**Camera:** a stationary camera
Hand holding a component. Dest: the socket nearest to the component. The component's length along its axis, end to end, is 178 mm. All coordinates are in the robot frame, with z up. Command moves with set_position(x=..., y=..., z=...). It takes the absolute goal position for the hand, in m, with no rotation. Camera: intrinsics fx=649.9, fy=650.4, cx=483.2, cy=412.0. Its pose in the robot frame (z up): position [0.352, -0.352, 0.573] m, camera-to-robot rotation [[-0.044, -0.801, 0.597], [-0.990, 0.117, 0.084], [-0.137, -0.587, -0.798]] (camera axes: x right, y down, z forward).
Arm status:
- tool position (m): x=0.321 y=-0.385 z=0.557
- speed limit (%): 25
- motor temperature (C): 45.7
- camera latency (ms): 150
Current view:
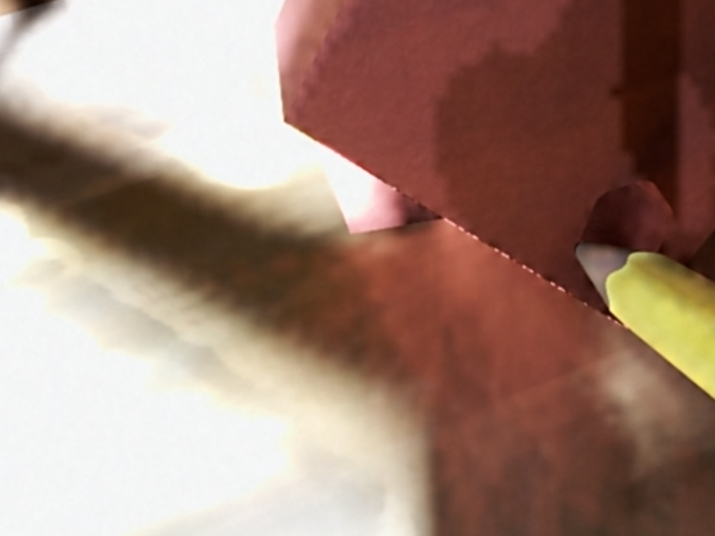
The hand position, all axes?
x=0.321 y=-0.385 z=0.557
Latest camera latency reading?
150 ms
